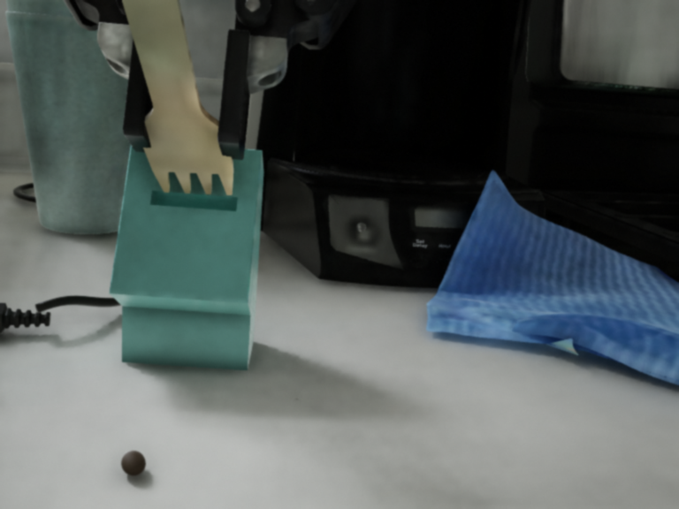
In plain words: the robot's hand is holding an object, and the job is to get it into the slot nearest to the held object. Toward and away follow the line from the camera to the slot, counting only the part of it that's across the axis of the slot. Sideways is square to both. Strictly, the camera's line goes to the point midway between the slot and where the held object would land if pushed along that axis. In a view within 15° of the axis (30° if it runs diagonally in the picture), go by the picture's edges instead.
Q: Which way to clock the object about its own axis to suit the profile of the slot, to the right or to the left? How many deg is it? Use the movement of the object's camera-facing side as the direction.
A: left, 1°
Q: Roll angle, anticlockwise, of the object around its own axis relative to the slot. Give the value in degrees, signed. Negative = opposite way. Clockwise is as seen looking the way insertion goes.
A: 1
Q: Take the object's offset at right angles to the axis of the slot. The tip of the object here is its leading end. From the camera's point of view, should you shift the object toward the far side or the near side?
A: The near side
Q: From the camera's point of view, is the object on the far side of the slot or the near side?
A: The far side
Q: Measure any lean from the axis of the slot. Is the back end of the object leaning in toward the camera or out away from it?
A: away
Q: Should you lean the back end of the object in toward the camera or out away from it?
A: toward
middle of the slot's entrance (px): (194, 201)
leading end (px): (198, 191)
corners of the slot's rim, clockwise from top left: (152, 190), (237, 197), (236, 211), (150, 204)
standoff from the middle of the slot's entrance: 5.0 mm
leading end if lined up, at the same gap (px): (192, 196)
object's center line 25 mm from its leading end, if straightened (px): (189, 165)
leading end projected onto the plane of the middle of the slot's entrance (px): (199, 196)
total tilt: 11°
